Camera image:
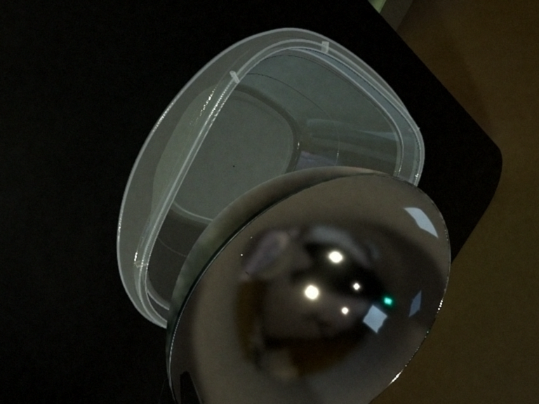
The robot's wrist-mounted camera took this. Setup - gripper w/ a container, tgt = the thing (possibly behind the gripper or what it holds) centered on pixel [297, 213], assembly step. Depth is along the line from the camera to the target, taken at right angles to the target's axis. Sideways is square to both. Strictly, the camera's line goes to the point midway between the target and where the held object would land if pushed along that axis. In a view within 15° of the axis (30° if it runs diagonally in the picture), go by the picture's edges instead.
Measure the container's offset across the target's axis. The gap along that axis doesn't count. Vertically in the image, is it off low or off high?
Low
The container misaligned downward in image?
Yes
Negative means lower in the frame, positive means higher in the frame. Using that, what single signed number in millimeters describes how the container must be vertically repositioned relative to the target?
+26.2 mm
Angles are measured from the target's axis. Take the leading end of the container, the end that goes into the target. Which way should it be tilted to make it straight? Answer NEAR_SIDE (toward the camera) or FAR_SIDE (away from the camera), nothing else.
NEAR_SIDE
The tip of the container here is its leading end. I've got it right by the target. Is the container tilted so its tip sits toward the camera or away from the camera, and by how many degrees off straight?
Tip away from the camera, 9°
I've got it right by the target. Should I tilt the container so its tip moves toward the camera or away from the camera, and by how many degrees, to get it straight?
Tip toward the camera, 9°
